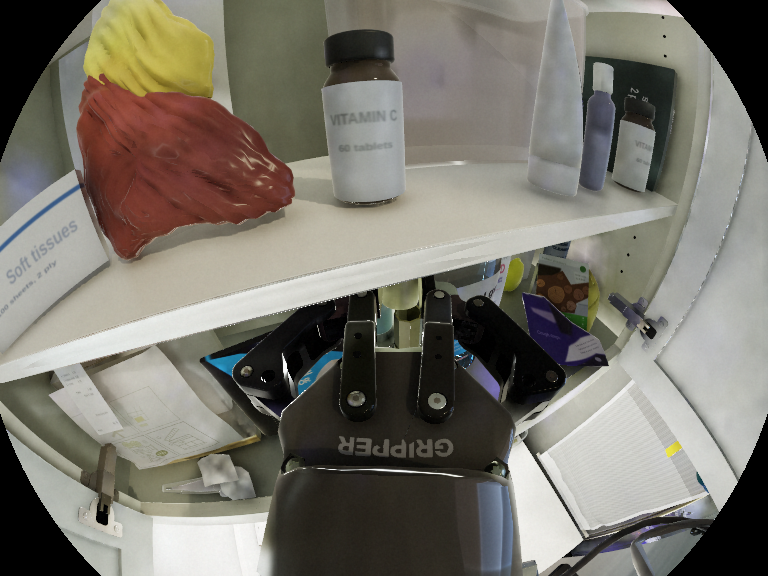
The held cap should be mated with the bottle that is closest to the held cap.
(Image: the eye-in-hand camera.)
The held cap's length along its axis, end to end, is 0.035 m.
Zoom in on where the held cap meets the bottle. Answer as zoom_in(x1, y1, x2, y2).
zoom_in(350, 270, 450, 370)
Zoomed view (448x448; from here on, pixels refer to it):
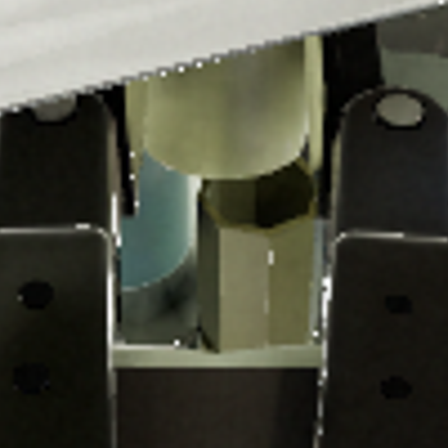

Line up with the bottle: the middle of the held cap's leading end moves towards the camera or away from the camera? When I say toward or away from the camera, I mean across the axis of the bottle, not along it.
Away

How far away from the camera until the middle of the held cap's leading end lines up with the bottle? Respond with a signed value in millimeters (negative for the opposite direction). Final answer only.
+2

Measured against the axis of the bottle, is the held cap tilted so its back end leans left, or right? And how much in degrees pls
Right, 2 degrees

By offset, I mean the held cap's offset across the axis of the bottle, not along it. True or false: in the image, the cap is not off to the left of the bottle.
False

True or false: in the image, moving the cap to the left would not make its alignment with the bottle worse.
False

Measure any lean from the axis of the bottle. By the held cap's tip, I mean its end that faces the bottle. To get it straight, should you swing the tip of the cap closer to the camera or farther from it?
farther

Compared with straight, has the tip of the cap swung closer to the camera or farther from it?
closer
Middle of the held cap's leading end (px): (224,141)
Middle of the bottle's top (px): (261,190)
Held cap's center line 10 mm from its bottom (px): (225,81)
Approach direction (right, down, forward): [0.05, 0.80, 0.60]
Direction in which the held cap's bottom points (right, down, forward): [0.01, 0.90, 0.43]
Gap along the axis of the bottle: 12 mm
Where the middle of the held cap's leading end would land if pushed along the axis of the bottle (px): (224,199)
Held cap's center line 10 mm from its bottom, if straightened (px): (223,89)
